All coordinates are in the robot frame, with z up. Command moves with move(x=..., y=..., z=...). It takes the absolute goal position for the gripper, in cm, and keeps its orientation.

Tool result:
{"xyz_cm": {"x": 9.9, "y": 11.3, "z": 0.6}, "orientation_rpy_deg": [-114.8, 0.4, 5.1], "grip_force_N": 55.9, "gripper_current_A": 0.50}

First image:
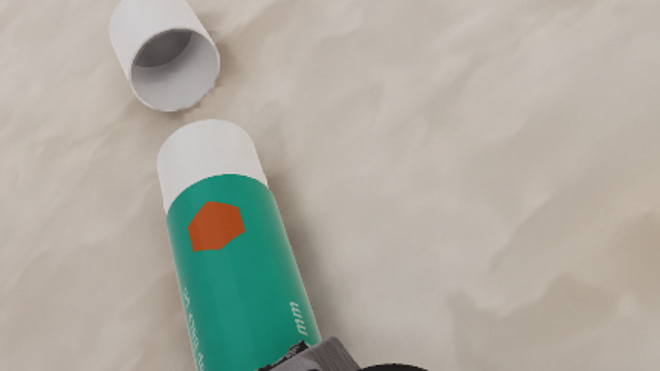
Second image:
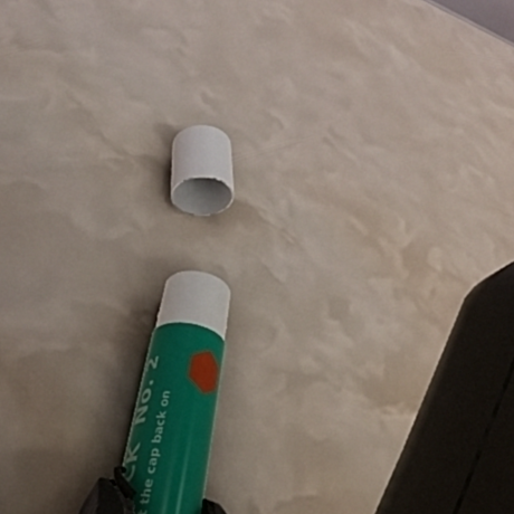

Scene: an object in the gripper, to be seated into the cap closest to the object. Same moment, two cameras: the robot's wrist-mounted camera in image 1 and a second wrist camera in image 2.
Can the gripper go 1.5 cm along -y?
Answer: move(x=9.9, y=9.8, z=0.6)
